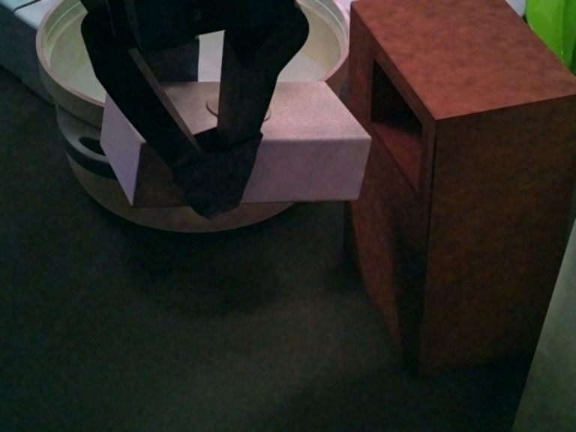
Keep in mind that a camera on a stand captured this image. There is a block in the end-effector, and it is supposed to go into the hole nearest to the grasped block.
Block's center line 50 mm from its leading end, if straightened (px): x=186, y=168
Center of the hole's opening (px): x=395, y=123
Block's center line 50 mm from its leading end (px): x=189, y=142
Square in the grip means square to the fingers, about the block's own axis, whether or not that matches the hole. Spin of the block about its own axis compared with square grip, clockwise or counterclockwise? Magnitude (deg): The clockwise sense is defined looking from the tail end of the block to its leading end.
Counterclockwise, 7 degrees
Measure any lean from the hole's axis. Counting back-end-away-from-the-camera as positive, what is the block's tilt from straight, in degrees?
-9 degrees
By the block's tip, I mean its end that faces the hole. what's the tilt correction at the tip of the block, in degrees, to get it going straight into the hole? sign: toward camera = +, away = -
+9°
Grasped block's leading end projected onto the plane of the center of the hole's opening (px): x=393, y=130
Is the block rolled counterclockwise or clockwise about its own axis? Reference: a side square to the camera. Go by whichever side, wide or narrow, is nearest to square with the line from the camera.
Clockwise
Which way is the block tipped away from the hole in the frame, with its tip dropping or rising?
dropping
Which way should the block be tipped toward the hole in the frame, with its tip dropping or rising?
rising
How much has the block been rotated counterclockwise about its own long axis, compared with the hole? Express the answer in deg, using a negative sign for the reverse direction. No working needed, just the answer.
+4
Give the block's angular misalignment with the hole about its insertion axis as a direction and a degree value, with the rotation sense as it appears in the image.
anticlockwise 4 deg
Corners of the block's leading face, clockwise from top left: x=325, y=80, x=373, y=138, x=359, y=201, x=313, y=141
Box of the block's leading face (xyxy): [313, 80, 373, 201]
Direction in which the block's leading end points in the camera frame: [0.92, -0.04, 0.39]
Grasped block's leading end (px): x=342, y=139
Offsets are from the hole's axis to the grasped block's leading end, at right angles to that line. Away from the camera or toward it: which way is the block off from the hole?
away
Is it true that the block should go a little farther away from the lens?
No
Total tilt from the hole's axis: 12 degrees
